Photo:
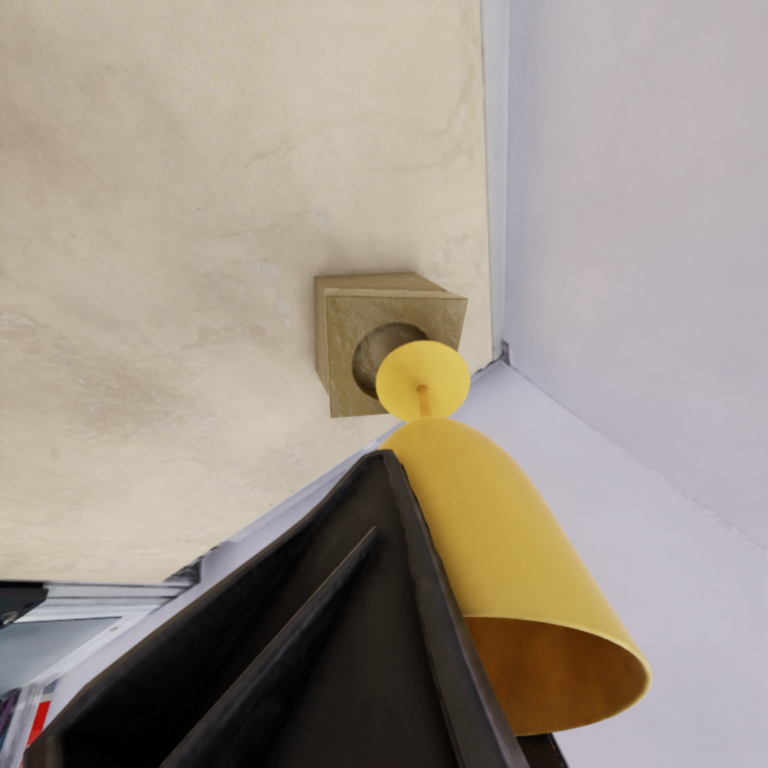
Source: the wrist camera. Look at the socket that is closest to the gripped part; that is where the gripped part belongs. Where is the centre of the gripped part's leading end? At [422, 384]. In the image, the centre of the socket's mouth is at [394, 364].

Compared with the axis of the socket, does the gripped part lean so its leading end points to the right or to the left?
Right
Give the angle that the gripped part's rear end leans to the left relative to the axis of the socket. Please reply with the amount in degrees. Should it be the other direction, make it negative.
16
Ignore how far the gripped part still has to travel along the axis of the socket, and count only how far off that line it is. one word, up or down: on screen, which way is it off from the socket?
down
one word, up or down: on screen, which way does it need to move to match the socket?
up
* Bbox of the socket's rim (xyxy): [351, 322, 434, 401]
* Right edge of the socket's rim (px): [434, 361]
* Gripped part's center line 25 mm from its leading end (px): [424, 400]
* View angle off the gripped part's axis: 29°
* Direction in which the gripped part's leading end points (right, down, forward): [0.06, -0.48, 0.88]
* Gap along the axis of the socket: 39 mm
